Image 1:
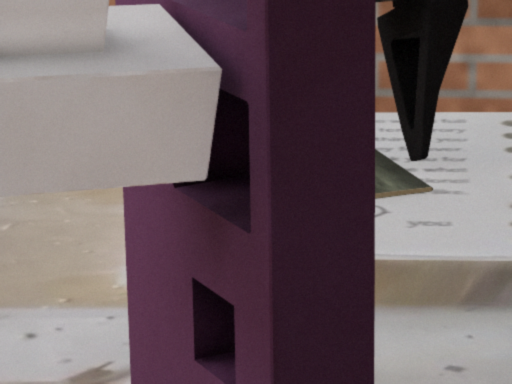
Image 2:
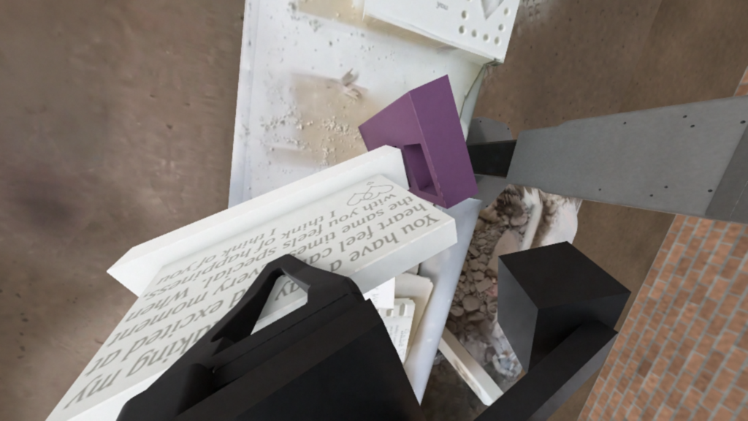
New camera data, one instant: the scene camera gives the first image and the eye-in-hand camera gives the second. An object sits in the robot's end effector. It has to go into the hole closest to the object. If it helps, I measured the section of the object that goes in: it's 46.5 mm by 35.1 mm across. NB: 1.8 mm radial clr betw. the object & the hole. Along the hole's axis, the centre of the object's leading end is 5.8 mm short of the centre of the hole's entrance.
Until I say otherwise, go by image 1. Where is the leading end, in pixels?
(183, 90)
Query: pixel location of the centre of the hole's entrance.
(209, 146)
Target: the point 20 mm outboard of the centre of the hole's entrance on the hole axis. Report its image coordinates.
(146, 157)
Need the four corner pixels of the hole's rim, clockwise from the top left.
(169, 63), (248, 102), (250, 234), (173, 187)
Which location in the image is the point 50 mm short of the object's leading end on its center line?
(17, 100)
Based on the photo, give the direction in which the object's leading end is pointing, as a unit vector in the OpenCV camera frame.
[0.90, -0.08, 0.42]
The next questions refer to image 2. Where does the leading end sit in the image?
(397, 166)
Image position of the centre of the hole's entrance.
(398, 166)
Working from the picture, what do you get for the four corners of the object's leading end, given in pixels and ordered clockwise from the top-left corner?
(386, 144), (400, 148), (409, 189), (395, 181)
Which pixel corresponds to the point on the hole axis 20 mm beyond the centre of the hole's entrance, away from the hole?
(383, 173)
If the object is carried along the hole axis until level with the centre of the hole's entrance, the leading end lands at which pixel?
(402, 164)
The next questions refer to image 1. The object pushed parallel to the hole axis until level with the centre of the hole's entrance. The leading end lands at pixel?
(202, 87)
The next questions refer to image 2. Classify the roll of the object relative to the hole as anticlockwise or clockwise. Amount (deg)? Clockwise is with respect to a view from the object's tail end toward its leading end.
clockwise, 11 degrees
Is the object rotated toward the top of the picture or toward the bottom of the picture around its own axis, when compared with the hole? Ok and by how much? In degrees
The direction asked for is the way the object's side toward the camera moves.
down, 11 degrees
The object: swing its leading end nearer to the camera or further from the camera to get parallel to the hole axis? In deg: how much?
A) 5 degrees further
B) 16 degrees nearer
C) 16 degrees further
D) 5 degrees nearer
D
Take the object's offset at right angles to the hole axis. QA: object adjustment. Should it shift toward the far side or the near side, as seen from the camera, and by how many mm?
Far side, 17 mm
